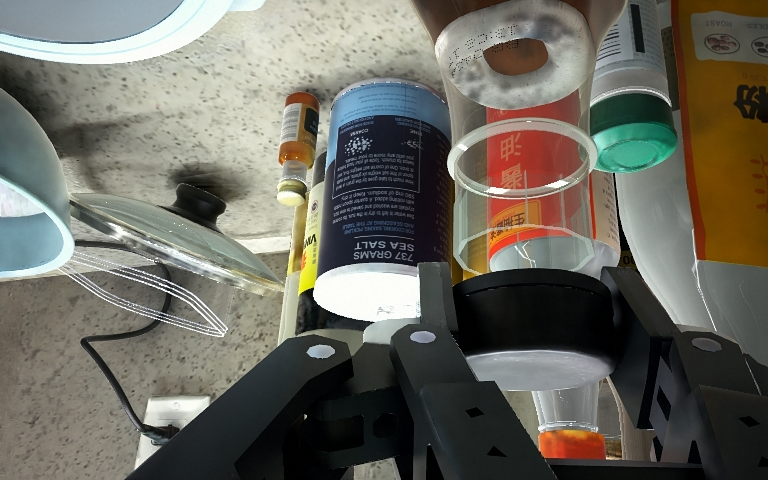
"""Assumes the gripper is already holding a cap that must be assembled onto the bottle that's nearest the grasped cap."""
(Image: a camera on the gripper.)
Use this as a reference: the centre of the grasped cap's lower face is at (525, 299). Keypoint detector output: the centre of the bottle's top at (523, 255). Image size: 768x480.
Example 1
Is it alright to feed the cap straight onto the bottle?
Yes. It's lined up and straight, so guide it straight on.
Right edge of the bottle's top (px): (595, 252)
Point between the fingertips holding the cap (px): (520, 300)
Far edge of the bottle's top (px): (524, 281)
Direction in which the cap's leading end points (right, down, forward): [0.04, -0.90, 0.44]
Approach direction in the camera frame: [0.05, -0.90, 0.43]
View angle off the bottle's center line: 66°
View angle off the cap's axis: 69°
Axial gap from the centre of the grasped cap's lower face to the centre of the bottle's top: 11.7 mm
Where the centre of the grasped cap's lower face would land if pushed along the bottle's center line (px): (523, 255)
